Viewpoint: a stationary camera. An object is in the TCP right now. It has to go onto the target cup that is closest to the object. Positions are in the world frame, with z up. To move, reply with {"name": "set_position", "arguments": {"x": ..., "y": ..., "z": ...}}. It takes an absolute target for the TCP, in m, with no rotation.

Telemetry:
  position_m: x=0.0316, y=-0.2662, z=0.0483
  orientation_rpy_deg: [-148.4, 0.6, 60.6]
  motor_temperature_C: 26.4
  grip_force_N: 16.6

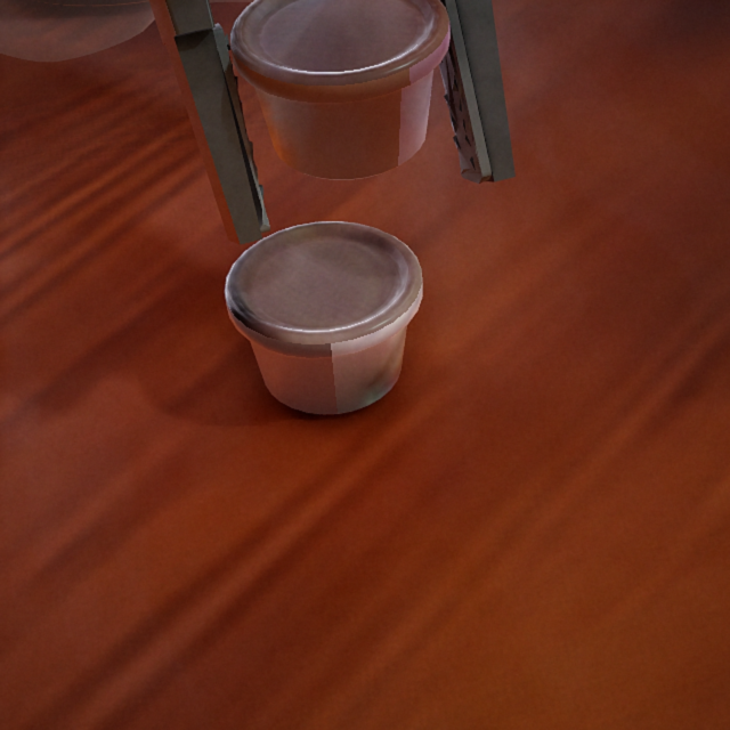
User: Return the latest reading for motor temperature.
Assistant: 26.4 C

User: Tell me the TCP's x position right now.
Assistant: 0.0316 m

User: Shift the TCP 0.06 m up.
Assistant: {"name": "set_position", "arguments": {"x": 0.0316, "y": -0.2662, "z": 0.1083}}
